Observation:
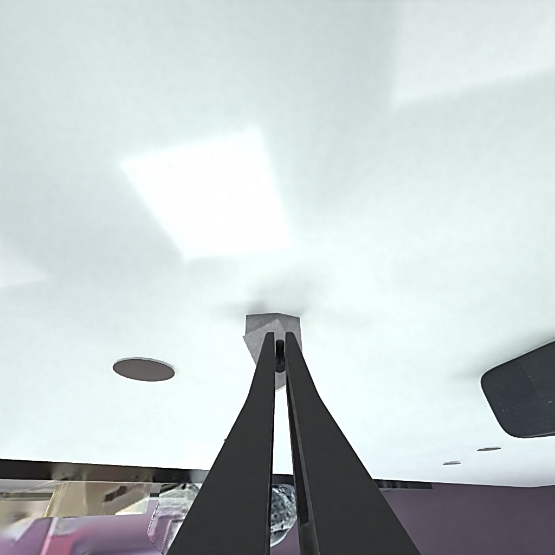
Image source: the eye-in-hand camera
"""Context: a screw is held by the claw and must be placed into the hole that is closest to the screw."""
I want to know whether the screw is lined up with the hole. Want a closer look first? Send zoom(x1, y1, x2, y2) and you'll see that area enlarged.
zoom(240, 320, 340, 420)
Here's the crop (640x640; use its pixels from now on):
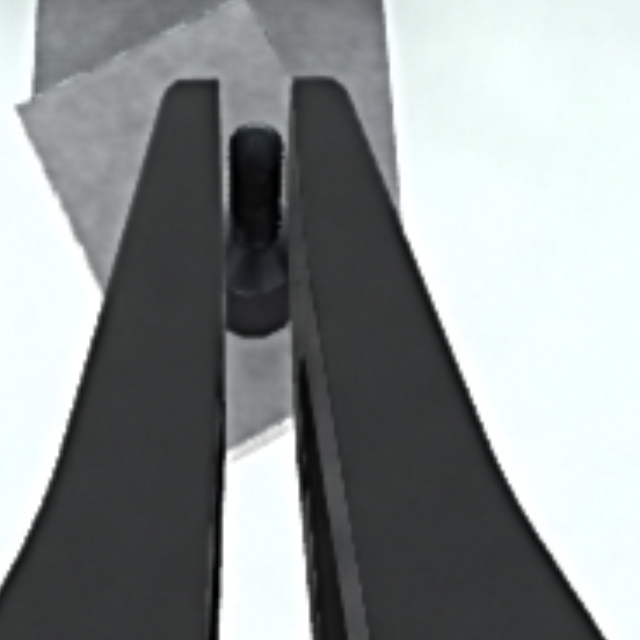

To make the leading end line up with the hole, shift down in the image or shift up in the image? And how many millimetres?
Up, 3 mm

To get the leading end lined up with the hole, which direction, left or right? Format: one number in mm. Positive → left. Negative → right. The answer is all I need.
-1

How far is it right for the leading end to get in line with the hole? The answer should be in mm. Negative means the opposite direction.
1

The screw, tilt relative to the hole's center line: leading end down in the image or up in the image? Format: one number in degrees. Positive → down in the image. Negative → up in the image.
11

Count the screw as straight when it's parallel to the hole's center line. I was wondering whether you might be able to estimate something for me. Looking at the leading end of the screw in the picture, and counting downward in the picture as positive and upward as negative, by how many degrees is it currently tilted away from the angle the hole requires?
+11°

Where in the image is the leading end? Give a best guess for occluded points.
(253,246)

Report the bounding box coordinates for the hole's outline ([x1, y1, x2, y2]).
[204, 238, 301, 338]

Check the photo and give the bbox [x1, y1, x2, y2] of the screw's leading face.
[202, 199, 304, 295]

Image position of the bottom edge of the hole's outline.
(253,339)

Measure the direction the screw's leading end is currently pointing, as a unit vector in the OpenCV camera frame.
[0.00, 0.61, 0.79]

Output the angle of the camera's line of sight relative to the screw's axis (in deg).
22°

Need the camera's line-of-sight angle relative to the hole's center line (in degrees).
10°

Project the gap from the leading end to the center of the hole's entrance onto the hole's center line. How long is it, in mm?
Can't tell exactly from nearly end-on: about 23 to 41 mm. A look from the side would help.

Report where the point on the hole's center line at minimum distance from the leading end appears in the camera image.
(261,204)

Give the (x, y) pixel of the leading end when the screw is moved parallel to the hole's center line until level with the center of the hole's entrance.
(246,322)

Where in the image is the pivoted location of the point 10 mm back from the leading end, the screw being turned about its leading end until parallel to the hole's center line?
(256,217)
